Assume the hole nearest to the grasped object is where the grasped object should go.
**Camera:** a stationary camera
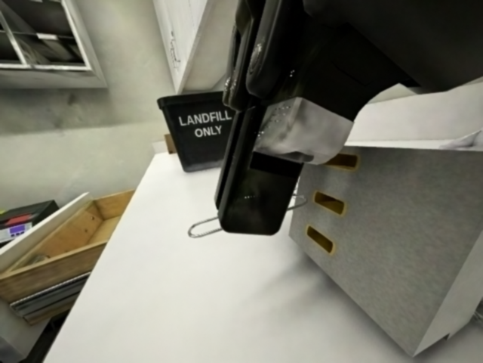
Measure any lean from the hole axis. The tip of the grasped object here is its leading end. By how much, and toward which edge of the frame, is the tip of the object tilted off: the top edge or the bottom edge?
14° toward the top edge
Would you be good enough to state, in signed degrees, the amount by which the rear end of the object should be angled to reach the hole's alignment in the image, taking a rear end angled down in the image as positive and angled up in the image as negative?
-14°
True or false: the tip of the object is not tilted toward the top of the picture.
False
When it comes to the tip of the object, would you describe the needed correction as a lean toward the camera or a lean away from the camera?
Away
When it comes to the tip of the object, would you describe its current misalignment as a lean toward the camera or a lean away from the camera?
Toward
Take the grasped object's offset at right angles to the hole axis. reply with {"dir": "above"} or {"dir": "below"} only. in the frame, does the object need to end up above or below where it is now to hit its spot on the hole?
{"dir": "below"}
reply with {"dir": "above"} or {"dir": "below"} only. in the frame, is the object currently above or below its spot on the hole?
{"dir": "above"}
